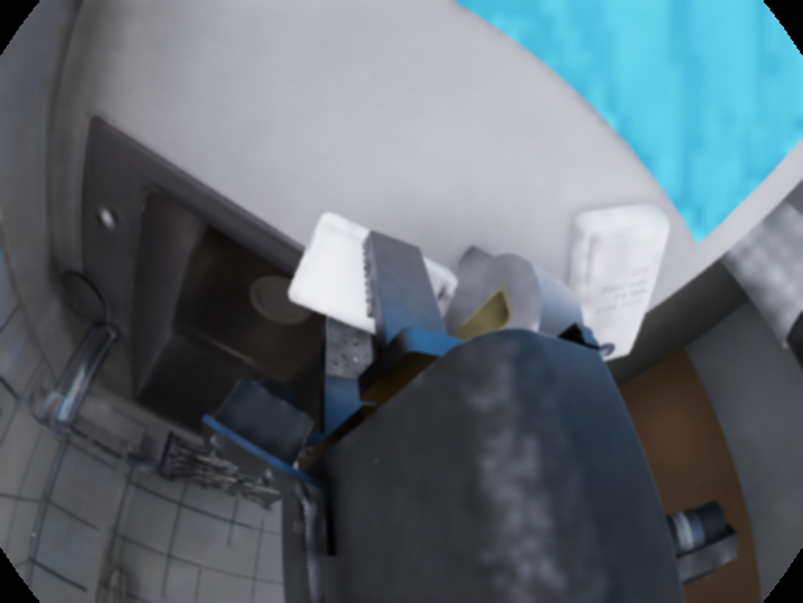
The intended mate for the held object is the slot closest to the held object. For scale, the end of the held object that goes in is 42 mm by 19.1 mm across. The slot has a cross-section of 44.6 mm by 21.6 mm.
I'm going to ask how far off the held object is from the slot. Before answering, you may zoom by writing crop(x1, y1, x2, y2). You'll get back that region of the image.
crop(270, 100, 630, 460)
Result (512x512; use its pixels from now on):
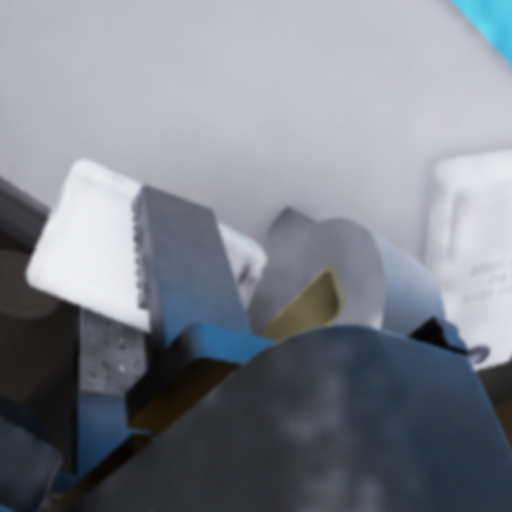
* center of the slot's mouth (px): (296, 324)
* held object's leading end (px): (236, 299)
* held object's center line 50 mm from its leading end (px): (104, 241)
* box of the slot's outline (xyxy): [259, 266, 341, 378]
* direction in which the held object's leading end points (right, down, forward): [0.87, 0.38, 0.32]
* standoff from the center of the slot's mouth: 25.7 mm
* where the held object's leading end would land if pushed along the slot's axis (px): (293, 323)

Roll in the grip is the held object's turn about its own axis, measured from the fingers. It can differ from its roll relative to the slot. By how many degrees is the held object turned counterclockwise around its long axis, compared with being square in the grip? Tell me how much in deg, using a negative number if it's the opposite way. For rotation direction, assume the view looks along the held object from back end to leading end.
25

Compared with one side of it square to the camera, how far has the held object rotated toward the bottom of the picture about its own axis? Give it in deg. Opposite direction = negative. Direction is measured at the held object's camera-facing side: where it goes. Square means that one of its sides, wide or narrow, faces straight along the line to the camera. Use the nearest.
15

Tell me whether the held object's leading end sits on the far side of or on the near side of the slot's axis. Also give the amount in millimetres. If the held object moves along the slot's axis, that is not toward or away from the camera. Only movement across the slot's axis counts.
far side, 2.3 mm

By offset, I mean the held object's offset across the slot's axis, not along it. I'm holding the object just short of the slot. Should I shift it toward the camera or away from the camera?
I should shift it toward the camera.

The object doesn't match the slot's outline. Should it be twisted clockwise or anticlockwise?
clockwise

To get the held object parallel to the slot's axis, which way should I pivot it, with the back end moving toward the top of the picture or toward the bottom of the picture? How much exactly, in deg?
down, 1°
